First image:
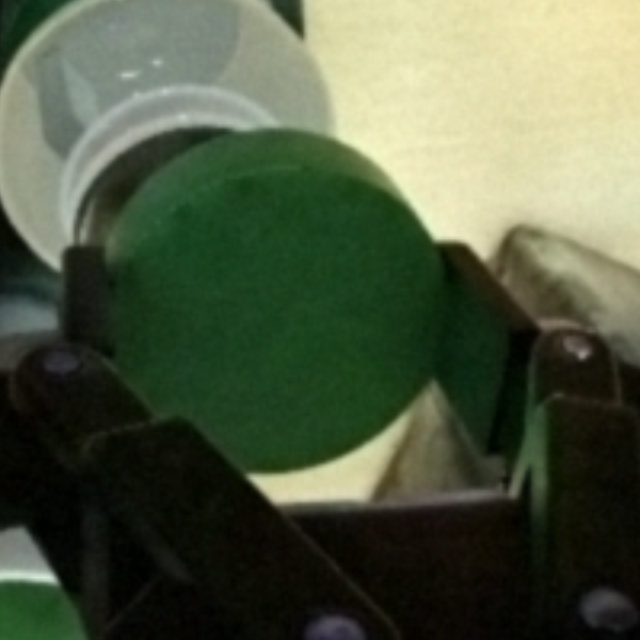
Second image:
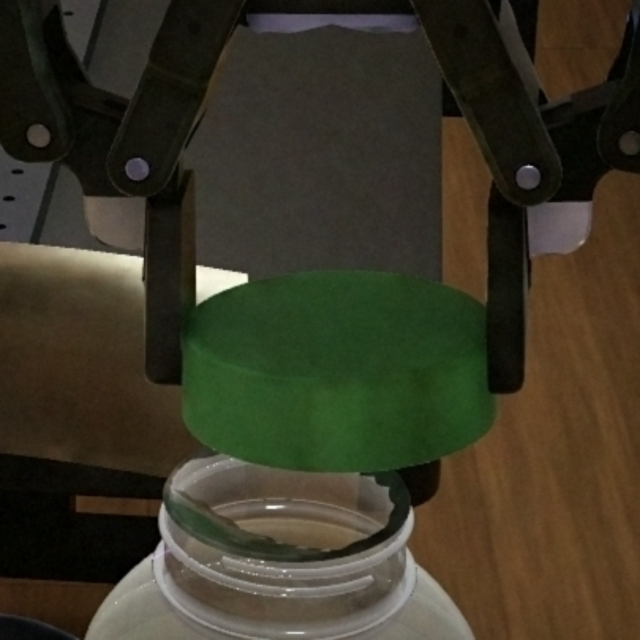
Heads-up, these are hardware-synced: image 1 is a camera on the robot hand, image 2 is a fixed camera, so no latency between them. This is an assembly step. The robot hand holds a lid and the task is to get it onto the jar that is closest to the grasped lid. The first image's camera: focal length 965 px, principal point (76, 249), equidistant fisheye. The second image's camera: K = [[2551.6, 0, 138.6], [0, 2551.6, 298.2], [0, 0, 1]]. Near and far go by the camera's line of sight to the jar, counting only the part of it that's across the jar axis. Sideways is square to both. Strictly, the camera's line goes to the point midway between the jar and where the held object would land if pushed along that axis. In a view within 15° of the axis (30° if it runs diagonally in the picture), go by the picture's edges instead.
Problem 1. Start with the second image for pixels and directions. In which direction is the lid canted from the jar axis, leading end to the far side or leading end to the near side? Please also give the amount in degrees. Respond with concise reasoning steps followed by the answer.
Leading end at (339, 410)
10 mm back along its center line: (338, 361)
If it were straight, that would be at (341, 364)
The difference has a component of 2.8 px to the far side
At about 2.47 px/mm, that's 2.8 / 2.47 = 1.1 mm
Its tail end leans asin(1.1 / 10) = 6° that way, so its leading end points to the near side
Final answer: 6° to the near side
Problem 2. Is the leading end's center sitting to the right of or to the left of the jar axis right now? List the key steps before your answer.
Leading end at (339, 410), jar at (285, 493)
Gap along the axis ≈ 18.8 mm
Pushed straight on, it lands at (335, 494)
Its miss has a component of 50.0 px right
Scale that way ≈ 5.13 px/mm
Offset = 50.0 / 5.13 = 9.7 mm
Final answer: right
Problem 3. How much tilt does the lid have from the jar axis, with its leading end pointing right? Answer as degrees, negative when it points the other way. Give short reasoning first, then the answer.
Leading end at (339, 410)
10 mm back along its center line: (338, 361)
If it were straight, that would be at (341, 364)
The difference has a component of 2.7 px left
At about 5.26 px/mm, that's 2.7 / 5.26 = 0.5 mm
Its tail end leans asin(0.5 / 10) = 3° that way, so its leading end points right
Final answer: 3
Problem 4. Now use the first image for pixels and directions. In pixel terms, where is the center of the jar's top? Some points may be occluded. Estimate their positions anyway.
(195, 240)
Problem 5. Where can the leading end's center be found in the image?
(264, 286)
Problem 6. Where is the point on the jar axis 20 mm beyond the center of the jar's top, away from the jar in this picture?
(212, 297)
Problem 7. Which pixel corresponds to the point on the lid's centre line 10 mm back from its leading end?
(273, 312)
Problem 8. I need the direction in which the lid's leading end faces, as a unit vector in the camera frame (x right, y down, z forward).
[0.00, -0.42, 0.91]
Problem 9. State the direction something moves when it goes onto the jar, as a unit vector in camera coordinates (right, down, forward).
[-0.06, -0.52, 0.85]
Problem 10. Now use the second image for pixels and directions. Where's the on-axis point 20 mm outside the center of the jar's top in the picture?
(288, 403)
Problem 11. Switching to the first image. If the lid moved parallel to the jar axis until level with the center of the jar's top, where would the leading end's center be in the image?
(243, 233)
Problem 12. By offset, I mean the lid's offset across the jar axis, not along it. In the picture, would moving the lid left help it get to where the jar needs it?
Yes
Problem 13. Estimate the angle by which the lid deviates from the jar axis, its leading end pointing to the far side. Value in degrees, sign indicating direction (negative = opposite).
7
